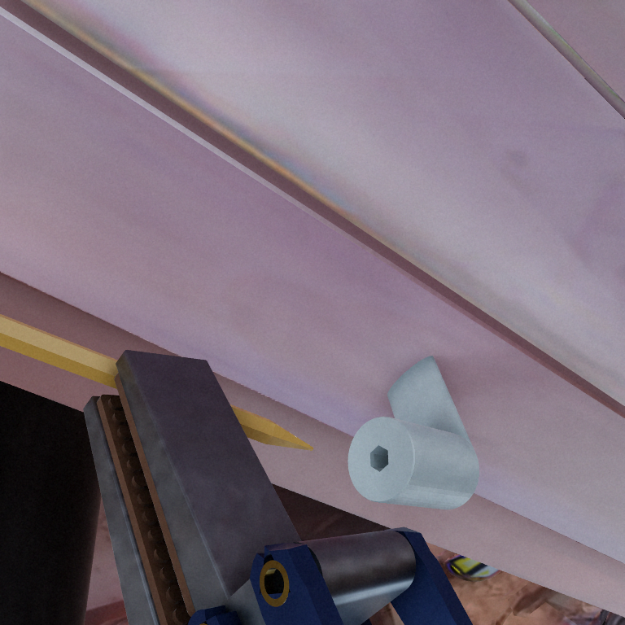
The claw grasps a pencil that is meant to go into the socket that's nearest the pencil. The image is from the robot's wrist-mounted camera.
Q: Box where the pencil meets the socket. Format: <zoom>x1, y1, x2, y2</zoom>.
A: <zoom>230, 360, 430, 560</zoom>
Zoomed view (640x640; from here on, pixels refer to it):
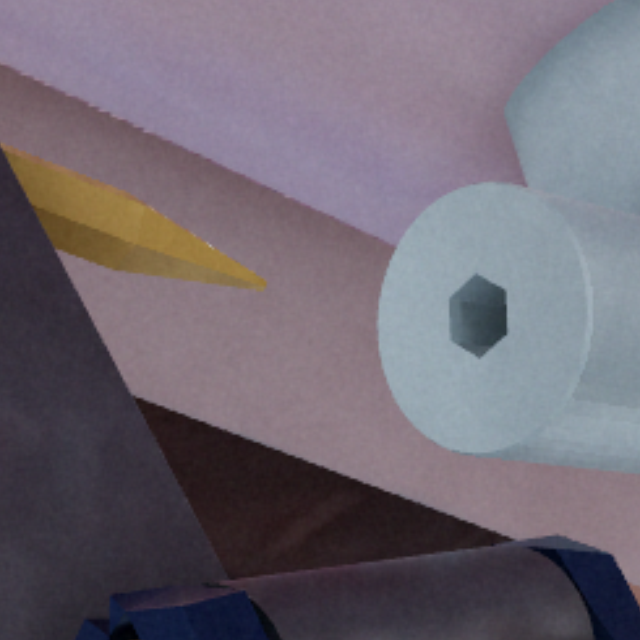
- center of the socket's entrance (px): [477, 315]
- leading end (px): [263, 285]
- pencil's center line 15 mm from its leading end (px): [110, 226]
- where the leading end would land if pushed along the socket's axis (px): [441, 316]

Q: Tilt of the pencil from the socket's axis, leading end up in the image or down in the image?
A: down

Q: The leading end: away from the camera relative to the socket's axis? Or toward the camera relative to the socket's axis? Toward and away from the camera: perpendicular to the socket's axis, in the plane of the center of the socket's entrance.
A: away

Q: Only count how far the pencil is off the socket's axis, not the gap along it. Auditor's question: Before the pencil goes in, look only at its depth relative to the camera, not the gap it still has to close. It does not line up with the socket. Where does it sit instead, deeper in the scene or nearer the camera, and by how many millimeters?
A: Deeper in the scene, 4 mm

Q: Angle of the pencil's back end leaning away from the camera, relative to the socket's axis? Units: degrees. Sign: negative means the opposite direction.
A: 13

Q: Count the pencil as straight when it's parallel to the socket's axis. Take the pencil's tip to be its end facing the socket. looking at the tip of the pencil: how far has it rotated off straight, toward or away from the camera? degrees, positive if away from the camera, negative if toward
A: -13°
